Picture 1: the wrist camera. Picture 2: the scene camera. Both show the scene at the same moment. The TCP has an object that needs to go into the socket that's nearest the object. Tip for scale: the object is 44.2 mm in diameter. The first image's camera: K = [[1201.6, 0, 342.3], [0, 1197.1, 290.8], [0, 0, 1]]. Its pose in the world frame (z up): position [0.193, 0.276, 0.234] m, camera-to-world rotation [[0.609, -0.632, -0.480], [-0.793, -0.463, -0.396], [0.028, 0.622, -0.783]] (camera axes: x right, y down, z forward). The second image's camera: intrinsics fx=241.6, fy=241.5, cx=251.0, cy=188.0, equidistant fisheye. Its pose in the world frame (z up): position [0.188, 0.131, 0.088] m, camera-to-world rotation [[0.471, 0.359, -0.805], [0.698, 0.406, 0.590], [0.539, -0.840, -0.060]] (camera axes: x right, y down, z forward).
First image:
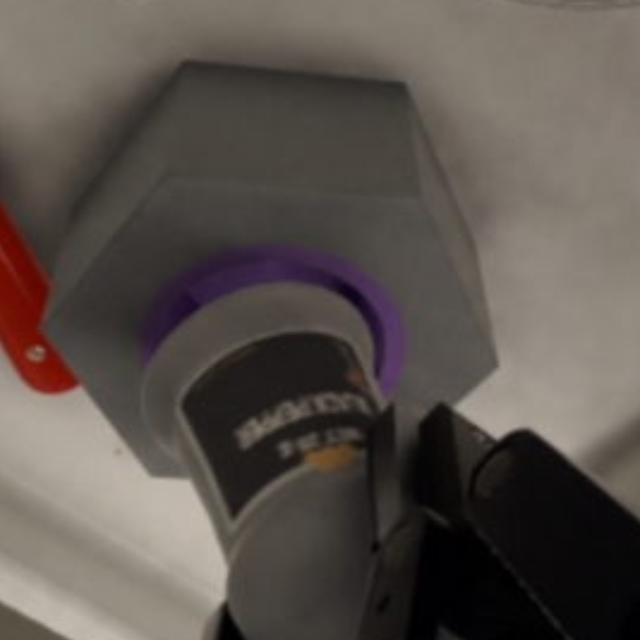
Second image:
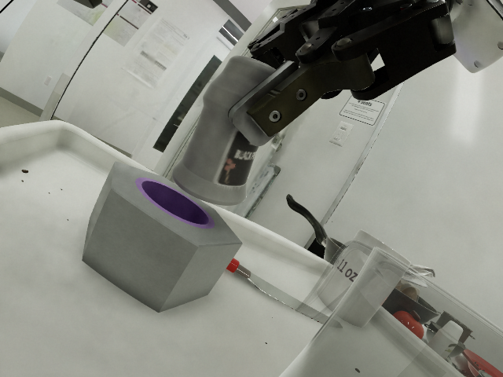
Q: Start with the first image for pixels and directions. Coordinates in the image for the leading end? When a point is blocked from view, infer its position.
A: [257, 374]

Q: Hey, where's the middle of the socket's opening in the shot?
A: [273, 350]

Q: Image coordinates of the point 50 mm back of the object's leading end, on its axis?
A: [355, 585]

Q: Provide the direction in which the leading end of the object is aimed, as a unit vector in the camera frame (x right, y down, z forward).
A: [-0.35, -0.61, 0.70]

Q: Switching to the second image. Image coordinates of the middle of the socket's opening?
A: [175, 201]

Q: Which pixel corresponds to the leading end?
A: [209, 184]

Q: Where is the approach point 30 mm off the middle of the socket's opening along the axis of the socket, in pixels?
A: [201, 158]

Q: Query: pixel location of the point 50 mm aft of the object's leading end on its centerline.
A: [242, 100]

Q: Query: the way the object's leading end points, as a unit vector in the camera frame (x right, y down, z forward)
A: [-0.39, 0.85, 0.36]

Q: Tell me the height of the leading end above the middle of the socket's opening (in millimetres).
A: 19.8 mm

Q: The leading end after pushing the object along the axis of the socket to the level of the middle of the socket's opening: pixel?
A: [191, 212]

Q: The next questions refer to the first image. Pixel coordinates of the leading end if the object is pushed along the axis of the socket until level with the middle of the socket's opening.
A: [260, 306]

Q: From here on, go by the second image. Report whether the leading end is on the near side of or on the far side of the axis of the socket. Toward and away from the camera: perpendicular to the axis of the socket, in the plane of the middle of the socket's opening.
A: Near side

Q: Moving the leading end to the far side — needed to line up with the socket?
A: Yes

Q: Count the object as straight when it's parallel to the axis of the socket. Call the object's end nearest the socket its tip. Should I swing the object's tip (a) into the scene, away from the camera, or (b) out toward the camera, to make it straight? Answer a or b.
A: b

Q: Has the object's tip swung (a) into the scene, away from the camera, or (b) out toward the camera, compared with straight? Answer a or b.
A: a

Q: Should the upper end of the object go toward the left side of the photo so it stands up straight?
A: No

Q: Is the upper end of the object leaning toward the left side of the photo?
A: Yes

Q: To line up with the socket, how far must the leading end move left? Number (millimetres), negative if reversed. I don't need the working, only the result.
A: +11.4

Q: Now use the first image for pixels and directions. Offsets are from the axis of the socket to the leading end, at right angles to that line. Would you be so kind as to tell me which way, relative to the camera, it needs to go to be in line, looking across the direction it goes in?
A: Away from the camera

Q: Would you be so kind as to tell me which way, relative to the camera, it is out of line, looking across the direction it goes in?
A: Toward the camera
